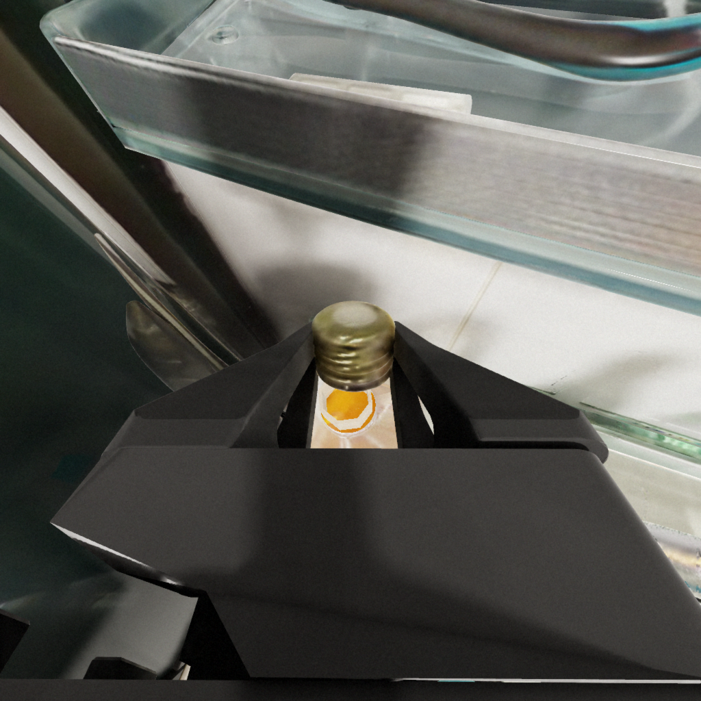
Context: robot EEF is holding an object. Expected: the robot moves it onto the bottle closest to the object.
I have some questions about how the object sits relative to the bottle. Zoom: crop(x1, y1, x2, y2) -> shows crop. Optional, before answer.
crop(290, 290, 440, 440)
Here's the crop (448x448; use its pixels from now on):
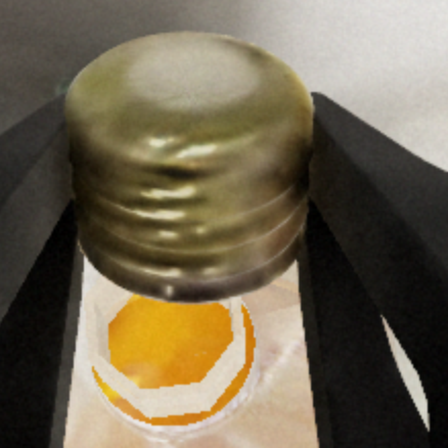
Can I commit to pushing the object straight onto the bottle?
No. Tilt the object's rear end 8 degrees to the left and 24 degrees nearer to the camera, pivoting on its leading end. Move the object 0.6 cm to the left and 0.6 cm nearer to the camera. Then guide it straight on.
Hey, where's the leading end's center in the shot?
(191, 216)
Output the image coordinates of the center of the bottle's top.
(164, 316)
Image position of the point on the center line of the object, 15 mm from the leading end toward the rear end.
(192, 120)
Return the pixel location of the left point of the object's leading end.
(74, 228)
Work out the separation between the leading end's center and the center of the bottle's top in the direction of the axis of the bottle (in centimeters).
1.9 cm
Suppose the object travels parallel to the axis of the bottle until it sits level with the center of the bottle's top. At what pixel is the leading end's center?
(197, 266)
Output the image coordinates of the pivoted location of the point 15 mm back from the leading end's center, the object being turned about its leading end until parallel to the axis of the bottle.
(184, 166)
